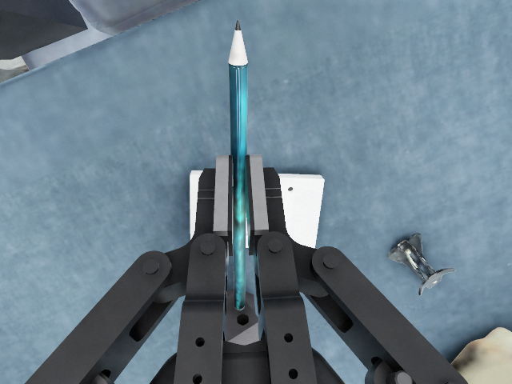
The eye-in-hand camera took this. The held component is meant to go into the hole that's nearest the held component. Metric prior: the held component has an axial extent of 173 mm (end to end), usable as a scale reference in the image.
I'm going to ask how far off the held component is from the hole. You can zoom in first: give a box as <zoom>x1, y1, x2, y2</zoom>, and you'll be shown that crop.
<zoom>190, 260, 290, 360</zoom>
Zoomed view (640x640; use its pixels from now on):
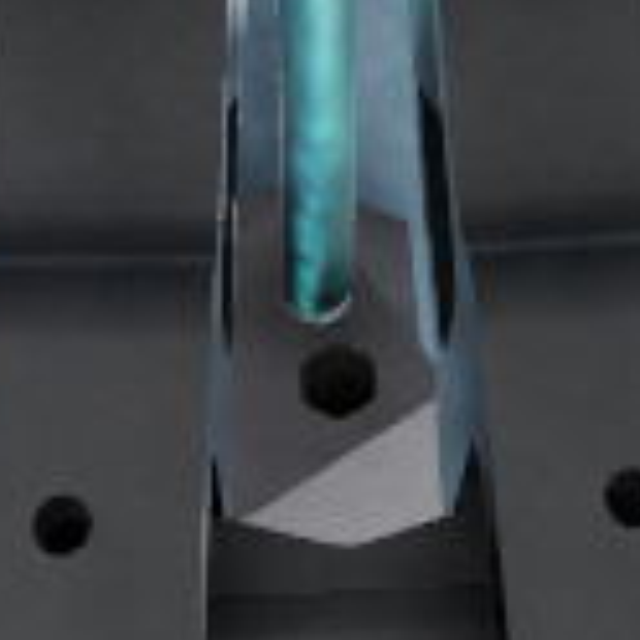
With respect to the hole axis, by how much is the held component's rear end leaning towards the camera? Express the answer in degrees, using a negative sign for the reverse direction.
1
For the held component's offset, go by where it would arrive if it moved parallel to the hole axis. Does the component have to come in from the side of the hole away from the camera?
Yes
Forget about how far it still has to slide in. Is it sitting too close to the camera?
No
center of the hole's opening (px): (338, 381)
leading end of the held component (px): (317, 298)
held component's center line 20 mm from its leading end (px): (316, 185)
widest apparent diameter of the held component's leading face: 64 px
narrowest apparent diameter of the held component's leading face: 57 px
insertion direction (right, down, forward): [-0.03, 0.78, 0.63]
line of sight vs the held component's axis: 31°
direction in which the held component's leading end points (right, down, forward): [-0.03, 0.76, 0.65]
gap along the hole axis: 3.1 mm
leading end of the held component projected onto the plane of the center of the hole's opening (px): (317, 315)
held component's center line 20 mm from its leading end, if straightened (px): (317, 182)
